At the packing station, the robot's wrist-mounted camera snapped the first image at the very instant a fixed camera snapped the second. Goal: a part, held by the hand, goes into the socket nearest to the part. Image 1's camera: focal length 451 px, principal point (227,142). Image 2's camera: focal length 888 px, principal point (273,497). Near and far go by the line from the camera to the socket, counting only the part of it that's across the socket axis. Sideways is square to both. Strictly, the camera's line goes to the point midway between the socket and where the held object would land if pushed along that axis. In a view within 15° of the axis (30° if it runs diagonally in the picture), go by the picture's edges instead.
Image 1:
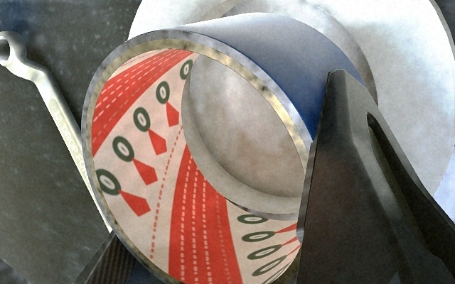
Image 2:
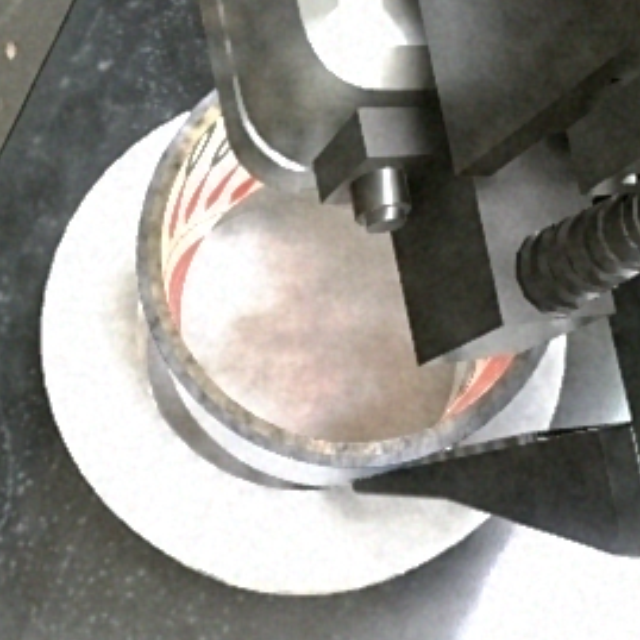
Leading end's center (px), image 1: (262,129)
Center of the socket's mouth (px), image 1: (261,109)
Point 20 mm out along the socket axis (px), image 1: (239,121)
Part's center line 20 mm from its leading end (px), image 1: (234,147)
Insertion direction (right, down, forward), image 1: [0.45, -0.27, 0.85]
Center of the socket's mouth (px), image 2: (303,325)
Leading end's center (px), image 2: (330,317)
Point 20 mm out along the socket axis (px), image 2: (305,295)
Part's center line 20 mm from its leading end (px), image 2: (338,294)
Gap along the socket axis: 5.4 mm
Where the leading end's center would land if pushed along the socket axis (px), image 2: (329,325)
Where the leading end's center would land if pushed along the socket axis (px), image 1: (267,126)
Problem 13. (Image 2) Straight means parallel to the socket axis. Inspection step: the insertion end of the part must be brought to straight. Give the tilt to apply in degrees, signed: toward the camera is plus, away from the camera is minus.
5°
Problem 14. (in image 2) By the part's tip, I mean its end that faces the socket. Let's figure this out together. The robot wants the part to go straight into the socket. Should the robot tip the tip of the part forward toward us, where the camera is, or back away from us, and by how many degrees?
Forward toward us, 5 degrees.
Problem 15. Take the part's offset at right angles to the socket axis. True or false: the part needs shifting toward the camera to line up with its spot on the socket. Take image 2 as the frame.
True
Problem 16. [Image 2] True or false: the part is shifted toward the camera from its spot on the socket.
False
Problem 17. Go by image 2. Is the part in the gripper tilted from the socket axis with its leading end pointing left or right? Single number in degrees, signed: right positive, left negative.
-3
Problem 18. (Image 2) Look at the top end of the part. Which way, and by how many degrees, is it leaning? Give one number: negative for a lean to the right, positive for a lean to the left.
-3°
